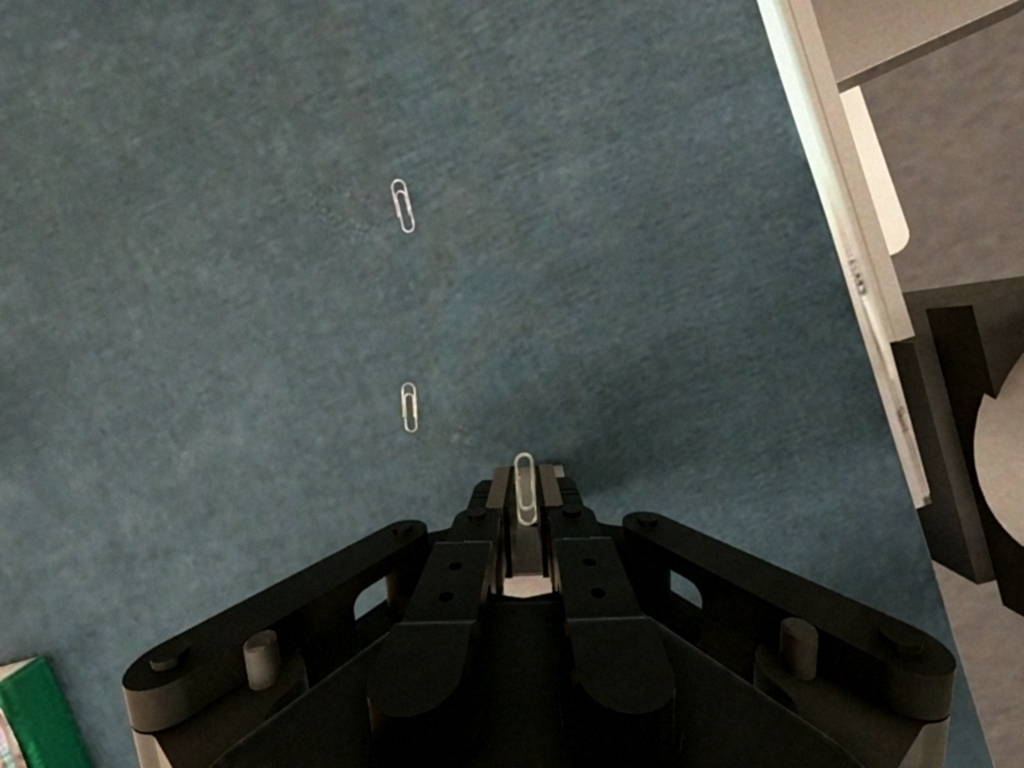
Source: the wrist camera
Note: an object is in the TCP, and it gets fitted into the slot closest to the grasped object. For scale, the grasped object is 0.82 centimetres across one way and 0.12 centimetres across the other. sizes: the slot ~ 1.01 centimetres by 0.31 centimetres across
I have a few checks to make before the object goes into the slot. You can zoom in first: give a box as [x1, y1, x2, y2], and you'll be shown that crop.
[460, 430, 570, 540]
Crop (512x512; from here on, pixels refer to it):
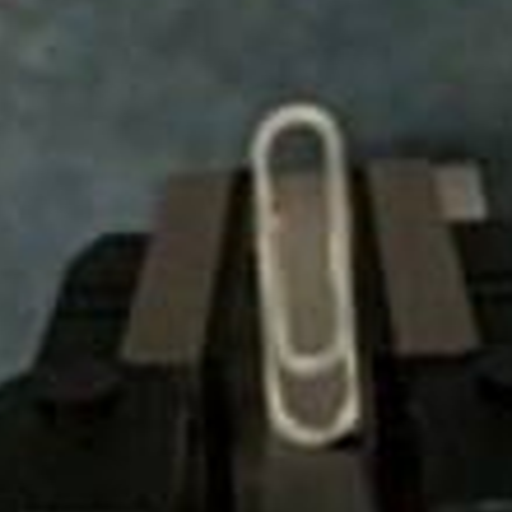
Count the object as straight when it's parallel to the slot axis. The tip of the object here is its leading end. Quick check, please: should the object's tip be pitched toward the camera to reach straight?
Yes
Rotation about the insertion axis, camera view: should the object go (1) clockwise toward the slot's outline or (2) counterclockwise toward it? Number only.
1
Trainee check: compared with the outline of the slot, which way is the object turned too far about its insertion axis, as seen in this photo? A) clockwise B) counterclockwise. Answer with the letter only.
B
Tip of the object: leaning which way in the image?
Left
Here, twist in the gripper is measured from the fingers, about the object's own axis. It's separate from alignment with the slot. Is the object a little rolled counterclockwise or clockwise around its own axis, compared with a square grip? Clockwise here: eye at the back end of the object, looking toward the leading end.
counterclockwise
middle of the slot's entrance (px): (392, 440)
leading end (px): (317, 441)
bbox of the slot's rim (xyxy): [330, 428, 454, 451]
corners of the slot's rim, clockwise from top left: (331, 434), (452, 428), (454, 445), (330, 451)
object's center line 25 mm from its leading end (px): (302, 149)
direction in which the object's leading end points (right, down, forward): [0.05, 0.98, 0.17]
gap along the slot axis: 1.4 mm
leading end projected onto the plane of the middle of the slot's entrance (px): (318, 457)
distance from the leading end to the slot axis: 6.5 mm
